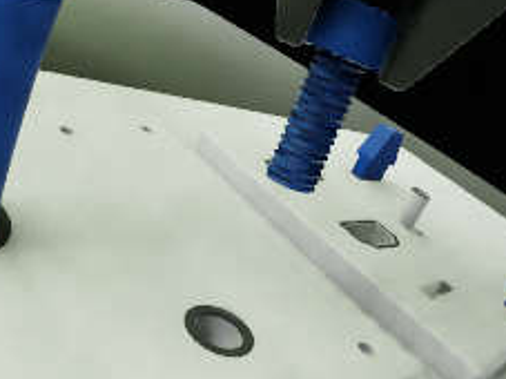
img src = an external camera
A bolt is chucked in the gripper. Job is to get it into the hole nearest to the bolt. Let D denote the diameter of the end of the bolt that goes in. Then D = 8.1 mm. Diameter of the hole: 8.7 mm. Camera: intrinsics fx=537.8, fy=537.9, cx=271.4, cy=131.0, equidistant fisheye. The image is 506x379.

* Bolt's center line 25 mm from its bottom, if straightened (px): (364, 32)
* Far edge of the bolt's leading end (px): (292, 176)

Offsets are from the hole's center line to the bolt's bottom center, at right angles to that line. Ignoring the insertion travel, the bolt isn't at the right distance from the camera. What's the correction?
Bring it closer to the camera.

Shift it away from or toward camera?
Toward

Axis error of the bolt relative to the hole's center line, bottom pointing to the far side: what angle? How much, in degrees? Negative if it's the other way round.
-5

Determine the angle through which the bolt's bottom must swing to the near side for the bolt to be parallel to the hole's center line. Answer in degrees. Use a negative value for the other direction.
-5

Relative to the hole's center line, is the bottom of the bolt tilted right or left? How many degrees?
Right, 4 degrees

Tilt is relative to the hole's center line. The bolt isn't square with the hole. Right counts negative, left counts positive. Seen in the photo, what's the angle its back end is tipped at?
4°
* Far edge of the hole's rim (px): (226, 317)
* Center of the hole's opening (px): (219, 330)
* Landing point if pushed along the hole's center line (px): (218, 317)
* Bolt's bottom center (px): (289, 181)
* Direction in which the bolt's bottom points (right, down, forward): [-0.38, 0.91, 0.16]
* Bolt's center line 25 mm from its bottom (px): (353, 28)
